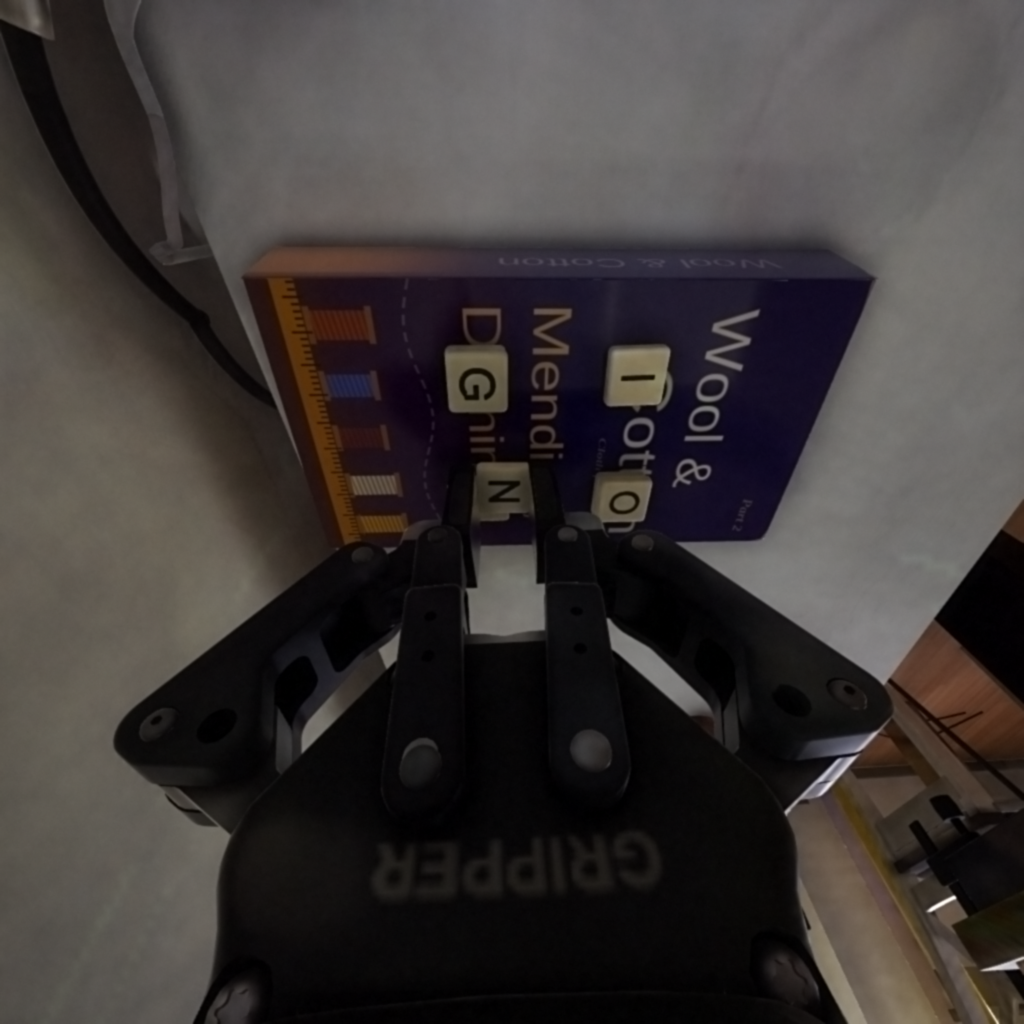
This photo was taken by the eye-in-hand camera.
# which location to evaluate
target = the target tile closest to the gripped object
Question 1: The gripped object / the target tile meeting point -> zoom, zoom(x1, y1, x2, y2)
zoom(450, 400, 600, 550)
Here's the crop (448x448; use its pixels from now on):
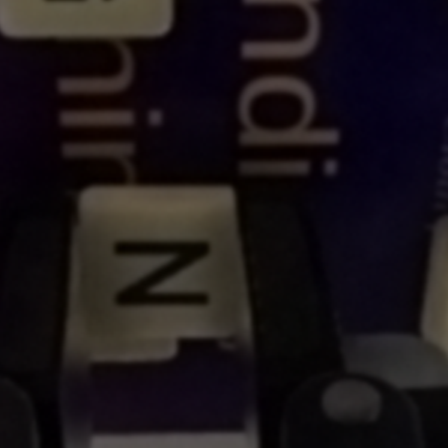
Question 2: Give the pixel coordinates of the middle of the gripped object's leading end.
(160, 255)
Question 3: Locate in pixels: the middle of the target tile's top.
(103, 305)
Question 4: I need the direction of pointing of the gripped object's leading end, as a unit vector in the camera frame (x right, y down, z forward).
[-0.04, -0.57, 0.82]
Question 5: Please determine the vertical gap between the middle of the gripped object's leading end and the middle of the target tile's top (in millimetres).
7 mm
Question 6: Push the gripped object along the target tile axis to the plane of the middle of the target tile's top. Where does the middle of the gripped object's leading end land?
(159, 227)
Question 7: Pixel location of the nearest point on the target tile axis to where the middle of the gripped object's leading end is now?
(102, 335)
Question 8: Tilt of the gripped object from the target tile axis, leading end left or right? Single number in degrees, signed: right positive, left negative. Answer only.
0.0
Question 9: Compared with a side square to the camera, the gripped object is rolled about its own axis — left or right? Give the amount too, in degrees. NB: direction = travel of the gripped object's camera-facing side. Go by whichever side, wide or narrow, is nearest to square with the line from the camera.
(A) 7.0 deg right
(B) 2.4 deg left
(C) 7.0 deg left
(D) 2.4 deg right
D
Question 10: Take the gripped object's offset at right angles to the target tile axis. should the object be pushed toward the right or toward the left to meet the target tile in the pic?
toward the left
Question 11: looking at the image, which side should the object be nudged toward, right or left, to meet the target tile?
left
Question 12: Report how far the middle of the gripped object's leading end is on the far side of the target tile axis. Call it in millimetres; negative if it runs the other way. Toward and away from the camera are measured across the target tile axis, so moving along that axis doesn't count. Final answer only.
-12
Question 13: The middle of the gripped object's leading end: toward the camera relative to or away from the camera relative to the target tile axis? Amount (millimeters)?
Toward, 12 mm
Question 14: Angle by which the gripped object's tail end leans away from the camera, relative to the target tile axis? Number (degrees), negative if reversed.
-1.0
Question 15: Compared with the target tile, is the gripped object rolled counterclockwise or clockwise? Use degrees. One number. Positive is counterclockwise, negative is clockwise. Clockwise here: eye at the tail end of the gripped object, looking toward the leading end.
-1.5
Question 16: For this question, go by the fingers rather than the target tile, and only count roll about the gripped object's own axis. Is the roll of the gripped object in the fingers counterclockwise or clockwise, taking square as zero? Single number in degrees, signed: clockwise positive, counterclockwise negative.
+2.6
